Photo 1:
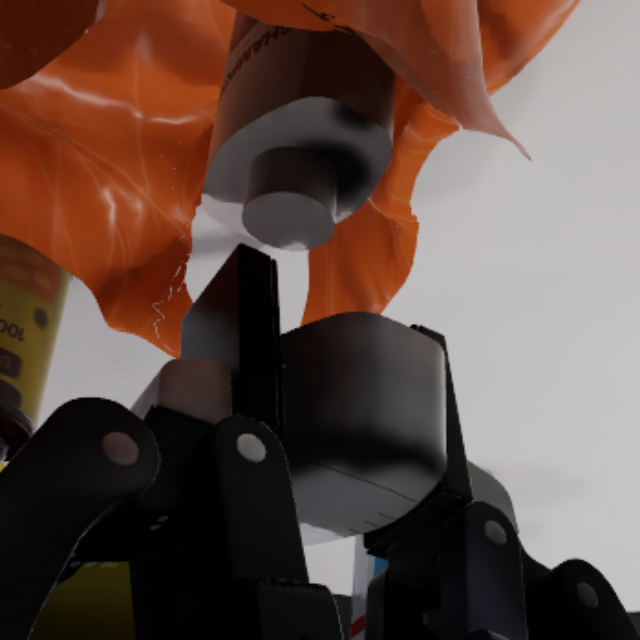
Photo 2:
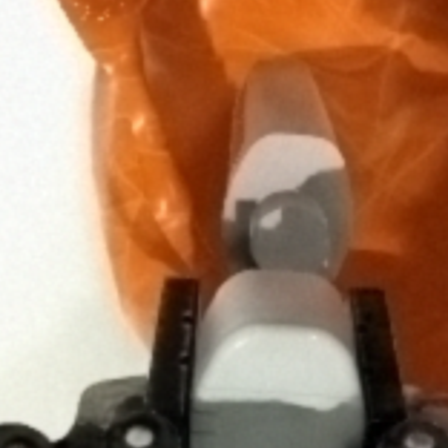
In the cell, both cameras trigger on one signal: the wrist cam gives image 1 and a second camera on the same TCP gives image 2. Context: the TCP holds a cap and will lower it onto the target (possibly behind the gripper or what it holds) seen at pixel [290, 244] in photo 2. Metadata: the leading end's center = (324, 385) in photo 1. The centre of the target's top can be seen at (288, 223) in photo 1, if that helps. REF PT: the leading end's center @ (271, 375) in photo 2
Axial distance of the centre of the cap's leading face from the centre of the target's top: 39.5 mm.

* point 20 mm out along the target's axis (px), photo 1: (278, 308)
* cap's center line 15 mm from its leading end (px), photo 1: (320, 464)
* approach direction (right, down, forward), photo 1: [0.05, -0.87, 0.49]
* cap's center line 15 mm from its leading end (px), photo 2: (273, 422)
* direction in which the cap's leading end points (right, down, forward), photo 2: [-0.12, -0.26, 0.96]
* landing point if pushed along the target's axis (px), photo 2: (266, 286)
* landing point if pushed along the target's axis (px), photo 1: (339, 204)
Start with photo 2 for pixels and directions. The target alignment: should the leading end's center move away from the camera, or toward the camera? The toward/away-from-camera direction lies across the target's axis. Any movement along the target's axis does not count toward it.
toward
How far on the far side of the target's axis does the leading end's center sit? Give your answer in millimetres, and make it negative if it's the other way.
9.9
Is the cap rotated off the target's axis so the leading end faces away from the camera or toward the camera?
toward
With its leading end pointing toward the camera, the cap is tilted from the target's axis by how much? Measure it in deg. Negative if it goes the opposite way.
2
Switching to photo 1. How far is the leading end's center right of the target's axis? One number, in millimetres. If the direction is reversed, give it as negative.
9.3
